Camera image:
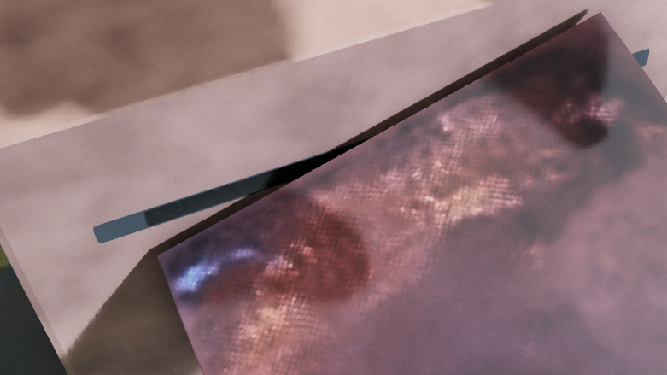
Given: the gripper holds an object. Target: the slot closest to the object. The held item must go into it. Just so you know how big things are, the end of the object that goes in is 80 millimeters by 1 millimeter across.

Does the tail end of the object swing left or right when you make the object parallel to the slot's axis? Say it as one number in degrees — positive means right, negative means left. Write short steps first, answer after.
Leading end at (383, 132)
30 mm back along its center line: (462, 276)
If it were straight, that would be at (462, 276)
The difference has a component of 0.5 px right
At about 7.16 px/mm, that's 0.5 / 7.16 = 0.1 mm
Its tail end leans asin(0.1 / 30) = 0° that way
Answer: 0
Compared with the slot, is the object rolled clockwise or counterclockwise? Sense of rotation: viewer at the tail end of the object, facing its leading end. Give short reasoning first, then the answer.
Across its leading end, its midline runs from (158, 256) to (600, 11)
Matched to the slot, that would run from (130, 213) to (601, 61)
So it's rolled about 17° counterclockwise
Answer: Counterclockwise
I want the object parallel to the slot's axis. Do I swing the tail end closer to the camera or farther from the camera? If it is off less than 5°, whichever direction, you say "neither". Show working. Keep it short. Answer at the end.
Leading end at (383, 132)
30 mm back along its center line: (462, 276)
If it were straight, that would be at (462, 276)
The difference has a component of 0.5 px closer to the camera
At about 3.65 px/mm, that's 0.5 / 3.65 = 0.1 mm
Its tail end leans asin(0.1 / 30) = 0° that way
Answer: neither
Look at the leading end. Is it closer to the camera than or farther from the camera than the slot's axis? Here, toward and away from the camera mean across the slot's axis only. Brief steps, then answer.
Leading end at (383, 132), slot at (395, 138)
Gap along the axis ≈ 2.3 mm
Pushed straight in, it lands at (377, 122)
Its miss has a component of 22.7 px closer to the camera
Scale that way ≈ 3.92 px/mm
Offset = 22.7 / 3.92 = 5.8 mm
Answer: Closer
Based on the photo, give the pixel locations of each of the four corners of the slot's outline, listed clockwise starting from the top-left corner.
(142, 212), (613, 60), (610, 75), (147, 226)
